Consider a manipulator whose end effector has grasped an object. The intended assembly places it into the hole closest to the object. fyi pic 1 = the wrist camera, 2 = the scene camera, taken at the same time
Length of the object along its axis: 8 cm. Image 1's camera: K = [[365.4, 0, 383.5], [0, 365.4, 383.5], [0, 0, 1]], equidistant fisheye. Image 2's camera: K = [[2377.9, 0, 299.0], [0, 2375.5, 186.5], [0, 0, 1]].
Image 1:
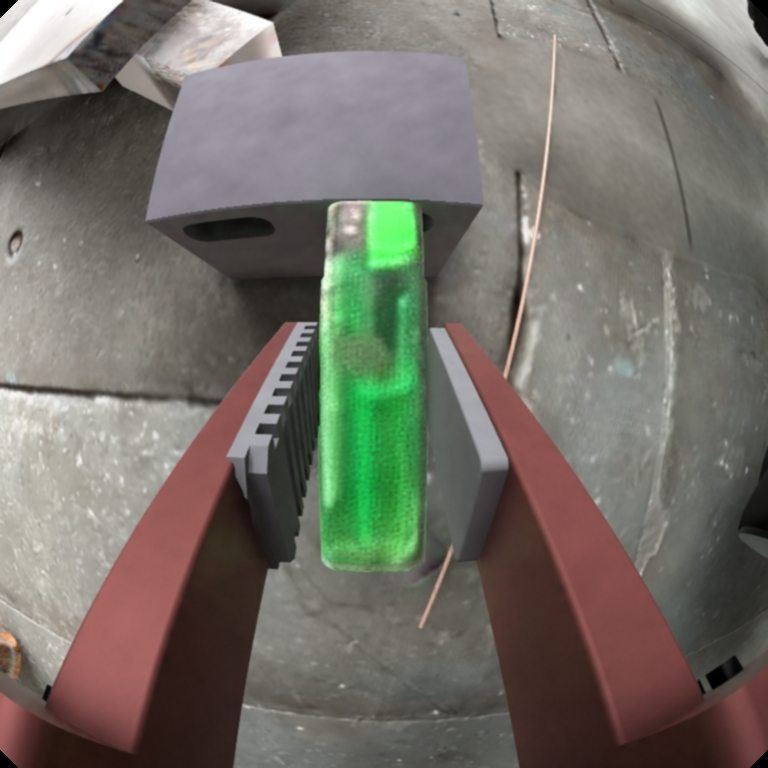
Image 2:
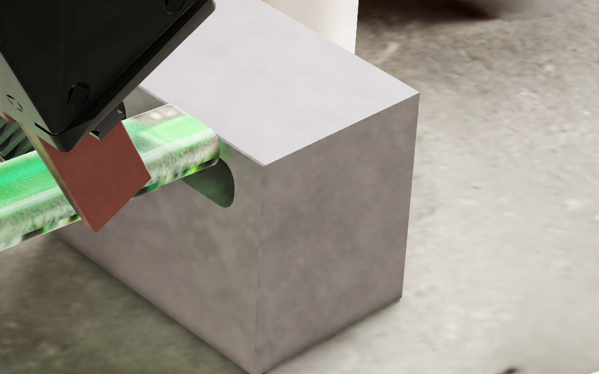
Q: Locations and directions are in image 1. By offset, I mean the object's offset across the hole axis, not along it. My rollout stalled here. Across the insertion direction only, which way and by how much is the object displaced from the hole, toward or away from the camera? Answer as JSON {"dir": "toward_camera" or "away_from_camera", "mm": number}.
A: {"dir": "toward_camera", "mm": 10}
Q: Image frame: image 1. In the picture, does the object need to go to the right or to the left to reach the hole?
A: It needs to go to the right.
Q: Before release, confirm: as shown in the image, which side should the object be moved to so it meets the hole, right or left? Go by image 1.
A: Right
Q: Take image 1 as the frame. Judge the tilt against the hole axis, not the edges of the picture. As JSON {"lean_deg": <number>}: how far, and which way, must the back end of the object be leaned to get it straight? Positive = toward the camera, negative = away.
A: {"lean_deg": -3.7}
